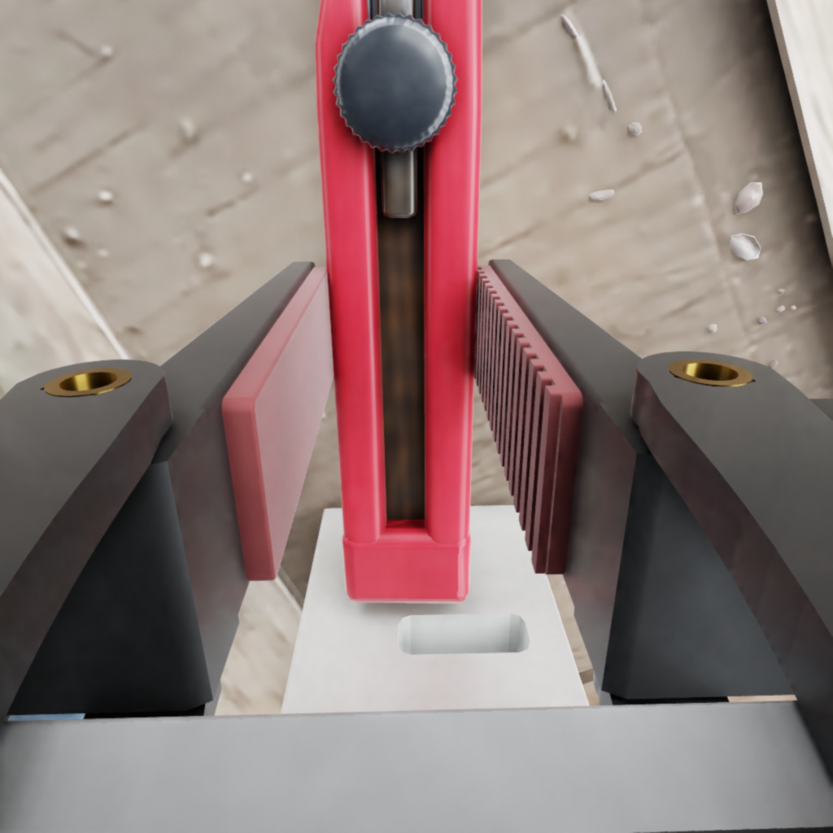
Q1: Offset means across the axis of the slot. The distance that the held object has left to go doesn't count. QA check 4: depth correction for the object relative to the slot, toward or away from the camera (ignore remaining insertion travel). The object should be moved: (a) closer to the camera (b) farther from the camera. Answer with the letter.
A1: a
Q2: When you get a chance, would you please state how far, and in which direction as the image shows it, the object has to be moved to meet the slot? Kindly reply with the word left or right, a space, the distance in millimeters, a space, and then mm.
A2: right 13.2 mm
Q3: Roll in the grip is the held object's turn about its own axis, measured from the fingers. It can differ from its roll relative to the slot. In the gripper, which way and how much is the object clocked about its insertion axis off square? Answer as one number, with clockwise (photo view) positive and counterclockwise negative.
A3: 3°
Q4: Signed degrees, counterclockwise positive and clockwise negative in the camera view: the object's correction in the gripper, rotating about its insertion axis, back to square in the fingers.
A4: 3°
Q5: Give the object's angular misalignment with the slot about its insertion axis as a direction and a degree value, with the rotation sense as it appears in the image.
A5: clockwise 2 deg
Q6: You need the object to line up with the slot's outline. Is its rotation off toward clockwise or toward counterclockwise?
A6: It's off toward clockwise.
